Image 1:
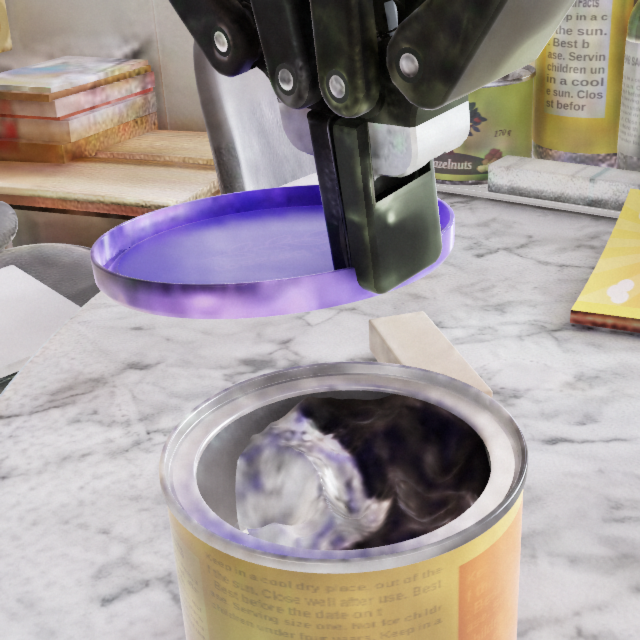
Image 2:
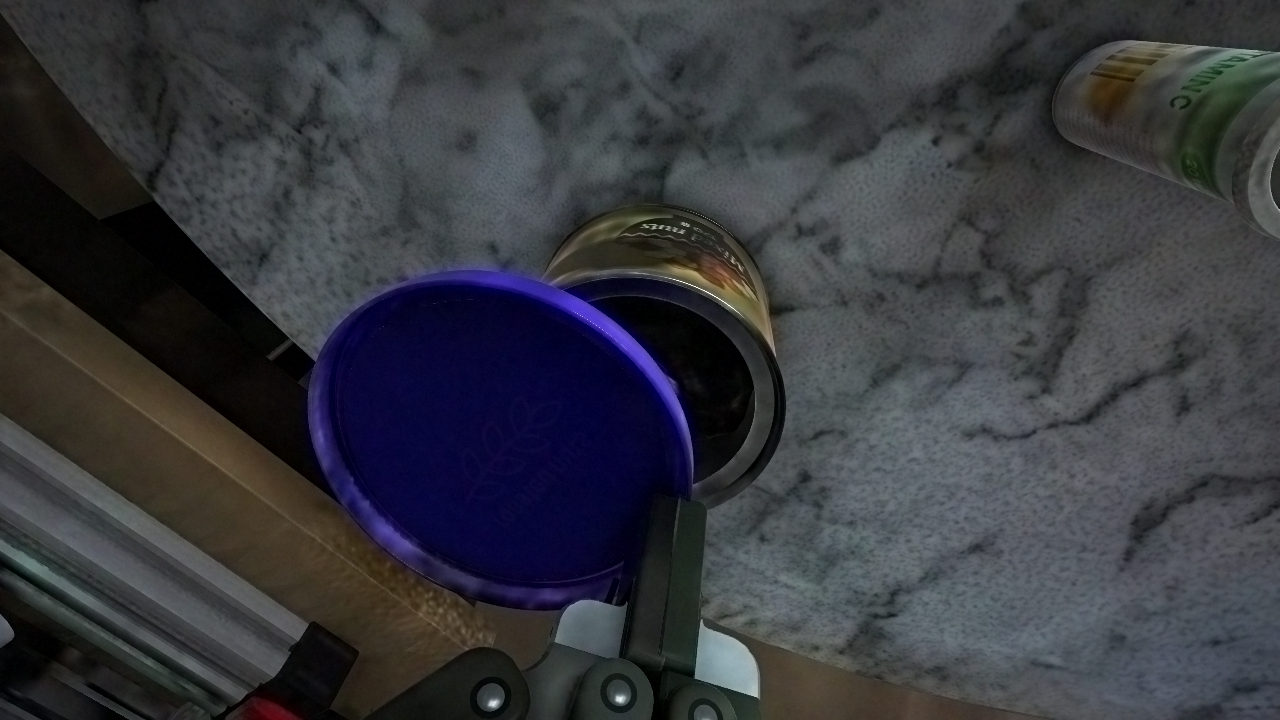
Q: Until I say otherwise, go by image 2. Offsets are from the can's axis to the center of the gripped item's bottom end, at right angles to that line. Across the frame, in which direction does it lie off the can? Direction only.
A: left
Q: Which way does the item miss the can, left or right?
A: left
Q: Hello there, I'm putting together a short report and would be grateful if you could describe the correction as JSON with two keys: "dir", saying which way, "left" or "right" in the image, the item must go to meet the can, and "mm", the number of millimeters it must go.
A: {"dir": "right", "mm": 28}
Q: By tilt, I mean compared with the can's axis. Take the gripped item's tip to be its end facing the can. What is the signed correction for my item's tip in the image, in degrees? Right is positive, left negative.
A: -5°
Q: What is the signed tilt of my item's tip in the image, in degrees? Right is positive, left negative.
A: 5°
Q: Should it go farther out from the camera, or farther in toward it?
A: Farther out from the camera, 6 mm.
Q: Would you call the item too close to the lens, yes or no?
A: Yes
